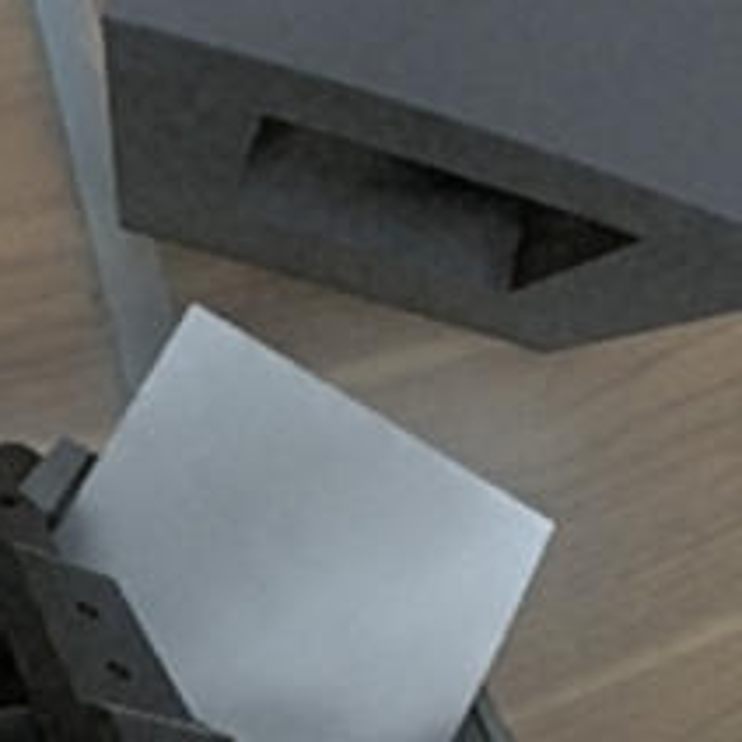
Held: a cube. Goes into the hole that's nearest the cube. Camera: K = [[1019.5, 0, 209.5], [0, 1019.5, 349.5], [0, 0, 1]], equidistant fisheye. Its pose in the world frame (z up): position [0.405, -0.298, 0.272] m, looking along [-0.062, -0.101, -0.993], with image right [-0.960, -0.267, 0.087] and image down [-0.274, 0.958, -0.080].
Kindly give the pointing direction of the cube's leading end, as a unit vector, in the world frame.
[-0.26, -0.95, -0.19]
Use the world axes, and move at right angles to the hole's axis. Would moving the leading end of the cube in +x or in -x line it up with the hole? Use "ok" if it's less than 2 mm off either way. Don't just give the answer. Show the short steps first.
Move right ≈ 5.5 mm, along [-0.98, 0.00, 0.21]
Move away from the camera ≈ 4.3 mm, along [-0.21, 0.00, -0.98]
x: 5.5 × -0.98 + 4.3 × -0.21 = -6.3 mm
=> -x
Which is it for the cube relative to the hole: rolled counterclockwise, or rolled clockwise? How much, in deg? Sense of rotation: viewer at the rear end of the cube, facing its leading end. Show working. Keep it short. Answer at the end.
Across its leading end, its midline runs from (162, 354) to (468, 538)
Matched to the hole, that would run from (161, 356) to (471, 537)
So it's rolled about 3° clockwise
=> 3 degrees clockwise
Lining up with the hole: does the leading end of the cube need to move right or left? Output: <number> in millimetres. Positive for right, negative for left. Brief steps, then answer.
Leading end at (319, 449), hole at (410, 219)
Gap along the axis ≈ 46.1 mm
Pushed straight in, it lands at (383, 206)
Its miss has a component of 29.5 px left
Scale that way ≈ 5.35 px/mm
Offset = 29.5 / 5.35 = 5.5 mm
=> 5.5
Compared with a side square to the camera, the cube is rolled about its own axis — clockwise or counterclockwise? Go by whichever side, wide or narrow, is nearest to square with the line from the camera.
clockwise
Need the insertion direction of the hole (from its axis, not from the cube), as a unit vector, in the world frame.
[0.00, -1.00, 0.00]
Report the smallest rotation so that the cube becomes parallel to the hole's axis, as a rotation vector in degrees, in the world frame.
[-11, 0, 15]
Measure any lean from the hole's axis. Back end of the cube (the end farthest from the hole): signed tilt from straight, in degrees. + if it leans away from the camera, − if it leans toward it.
-14°
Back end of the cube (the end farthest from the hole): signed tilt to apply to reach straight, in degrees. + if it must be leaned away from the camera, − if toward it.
14°
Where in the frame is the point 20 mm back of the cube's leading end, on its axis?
(266, 547)
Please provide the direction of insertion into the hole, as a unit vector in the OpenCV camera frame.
[0.27, -0.96, 0.10]
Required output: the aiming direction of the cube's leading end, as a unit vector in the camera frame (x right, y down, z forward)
[0.48, -0.82, 0.30]
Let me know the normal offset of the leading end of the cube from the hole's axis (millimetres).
7.0
